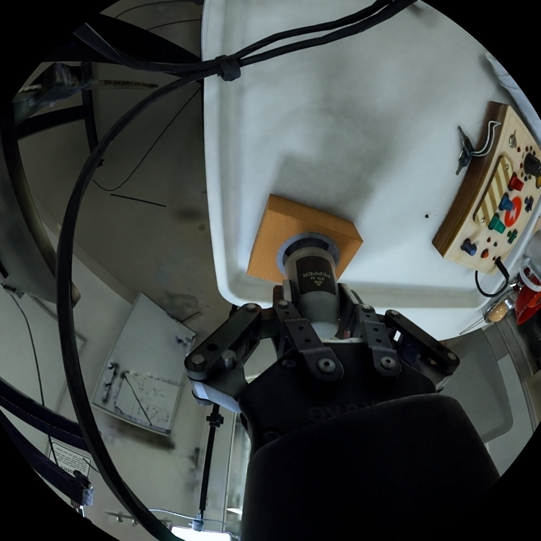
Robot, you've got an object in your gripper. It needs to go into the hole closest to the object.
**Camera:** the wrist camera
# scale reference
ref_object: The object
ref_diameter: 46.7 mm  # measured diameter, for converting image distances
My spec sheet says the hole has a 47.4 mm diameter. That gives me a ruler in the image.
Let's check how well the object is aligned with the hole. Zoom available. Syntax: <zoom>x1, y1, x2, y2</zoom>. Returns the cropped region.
<zoom>270, 230, 410, 370</zoom>
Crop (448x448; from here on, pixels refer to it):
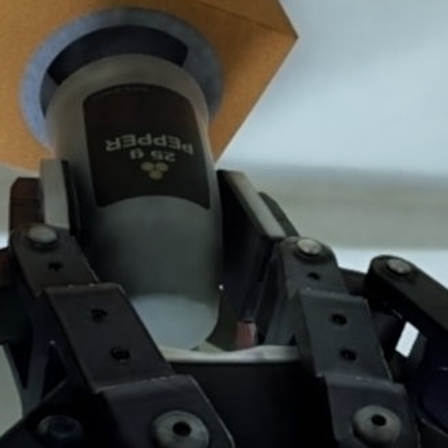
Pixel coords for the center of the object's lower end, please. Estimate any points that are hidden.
(126, 120)
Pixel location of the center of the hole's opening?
(123, 96)
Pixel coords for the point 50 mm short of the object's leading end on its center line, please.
(144, 258)
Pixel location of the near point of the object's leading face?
(116, 53)
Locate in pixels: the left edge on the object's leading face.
(46, 131)
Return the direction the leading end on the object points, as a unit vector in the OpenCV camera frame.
[0.05, -0.65, 0.76]
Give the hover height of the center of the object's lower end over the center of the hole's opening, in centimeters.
0.2 cm
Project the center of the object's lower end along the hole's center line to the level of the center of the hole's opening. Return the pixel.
(125, 115)
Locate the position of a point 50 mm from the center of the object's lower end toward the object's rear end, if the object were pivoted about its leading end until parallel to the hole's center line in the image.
(144, 258)
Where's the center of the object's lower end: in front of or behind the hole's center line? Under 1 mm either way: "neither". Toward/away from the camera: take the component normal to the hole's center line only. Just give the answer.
behind
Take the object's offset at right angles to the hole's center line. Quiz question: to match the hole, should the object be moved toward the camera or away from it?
Toward it
